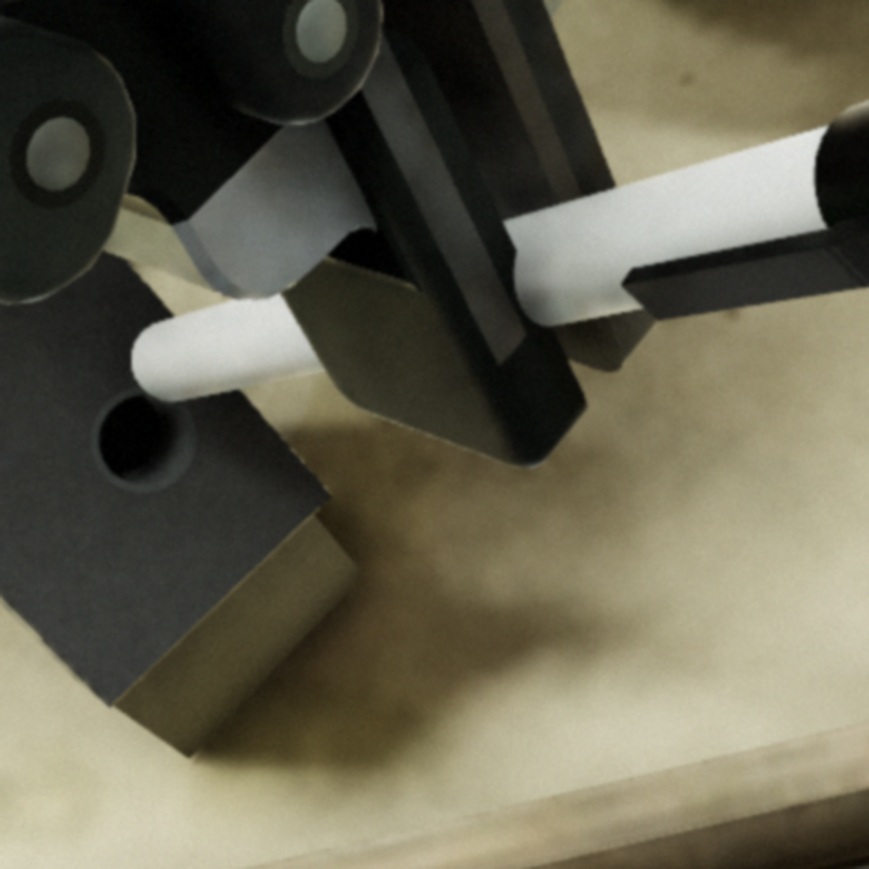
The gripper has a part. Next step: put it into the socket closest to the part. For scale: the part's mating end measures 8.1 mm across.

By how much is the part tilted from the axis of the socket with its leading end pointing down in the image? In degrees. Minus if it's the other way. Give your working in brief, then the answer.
Leading end at [166, 362]
50 mm back along its center line: [384, 308]
If it were straight, that would be at [330, 395]
The difference has a component of 85.3 px up in the image
At about 12.42 px/mm, that's 85.3 / 12.42 = 6.9 mm
Its tail end leans asin(6.9 / 50) = 8° that way, so its leading end points down in the image
So: 8
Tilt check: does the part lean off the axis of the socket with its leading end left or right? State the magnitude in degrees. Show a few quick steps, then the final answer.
Leading end at [166, 362]
50 mm back along its center line: [384, 308]
If it were straight, that would be at [330, 395]
The difference has a component of 57.8 px right
At about 11.86 px/mm, that's 57.8 / 11.86 = 4.9 mm
Its tail end leans asin(4.9 / 50) = 6° that way, so its leading end points left
So: 6 degrees left
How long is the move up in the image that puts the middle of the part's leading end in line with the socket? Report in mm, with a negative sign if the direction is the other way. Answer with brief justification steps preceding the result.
Leading end at [166, 362], socket at [144, 439]
Gap along the axis ≈ 7.4 mm
Pushed straight in, it lands at [147, 358]
Its miss has a component of 80.9 px up in the image
Scale that way ≈ 9.61 px/mm
Offset = 80.9 / 9.61 = 8.4 mm
So: -8.4
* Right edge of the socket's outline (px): [189, 437]
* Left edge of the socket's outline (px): [98, 441]
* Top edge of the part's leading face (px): [163, 322]
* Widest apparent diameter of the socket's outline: 91 px
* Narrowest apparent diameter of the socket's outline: 88 px
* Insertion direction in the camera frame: [-0.48, -0.06, 0.87]
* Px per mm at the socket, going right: 9.7
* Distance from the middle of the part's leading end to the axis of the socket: 8.4 mm
